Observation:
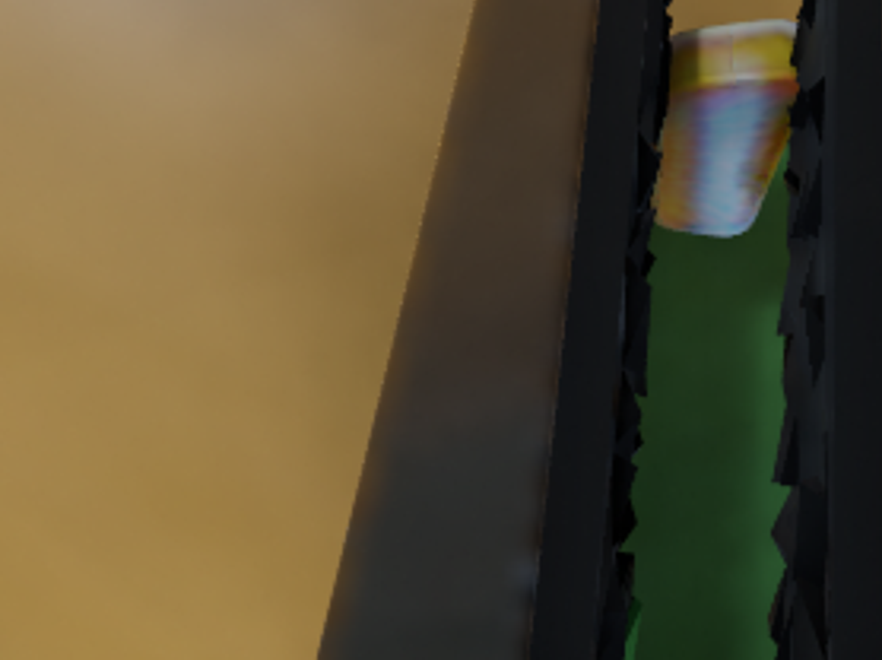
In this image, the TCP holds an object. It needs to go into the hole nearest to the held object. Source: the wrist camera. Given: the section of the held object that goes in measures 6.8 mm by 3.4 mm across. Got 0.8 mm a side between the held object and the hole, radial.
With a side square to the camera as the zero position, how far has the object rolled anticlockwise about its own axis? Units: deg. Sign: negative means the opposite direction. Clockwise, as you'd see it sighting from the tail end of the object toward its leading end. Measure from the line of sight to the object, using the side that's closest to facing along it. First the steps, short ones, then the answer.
Across its leading end, its midline runs from [648, 216] to [748, 221]
Square to the camera, that would run from [649, 205] to [747, 232]
So it's rolled about 15° anticlockwise
So: +15
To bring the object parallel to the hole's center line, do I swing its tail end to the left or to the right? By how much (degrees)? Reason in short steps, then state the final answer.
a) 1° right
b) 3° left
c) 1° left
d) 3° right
Leading end at [698, 219]
10 mm back along its center line: [727, 106]
If it were straight, that would be at [740, 108]
The difference has a component of 13.1 px to the left
At about 20.36 px/mm, that's 13.1 / 20.36 = 0.6 mm
Its tail end leans asin(0.6 / 10) = 3° that way, so its leading end points to the right
So: d
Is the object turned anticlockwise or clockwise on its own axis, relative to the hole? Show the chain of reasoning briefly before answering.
Across its leading end, its midline runs from [648, 216] to [748, 221]
Matched to the hole, that would run from [648, 208] to [748, 229]
So it's rolled about 11° anticlockwise
So: Anticlockwise
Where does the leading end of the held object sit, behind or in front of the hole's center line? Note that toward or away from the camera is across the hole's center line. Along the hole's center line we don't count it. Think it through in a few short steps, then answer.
Leading end at [698, 219], hole at [565, 621]
Gap along the axis ≈ 30.2 mm
Pushed straight in, it lands at [593, 494]
Its miss has a component of 127.6 px away from the viewer
Scale that way ≈ 15.56 px/mm
Offset = 127.6 / 15.56 = 8.2 mm
So: Behind
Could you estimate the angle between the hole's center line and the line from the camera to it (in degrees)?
27°
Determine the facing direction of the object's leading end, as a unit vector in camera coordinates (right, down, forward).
[-0.12, 0.68, 0.72]
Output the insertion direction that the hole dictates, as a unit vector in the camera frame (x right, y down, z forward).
[-0.18, 0.67, 0.72]
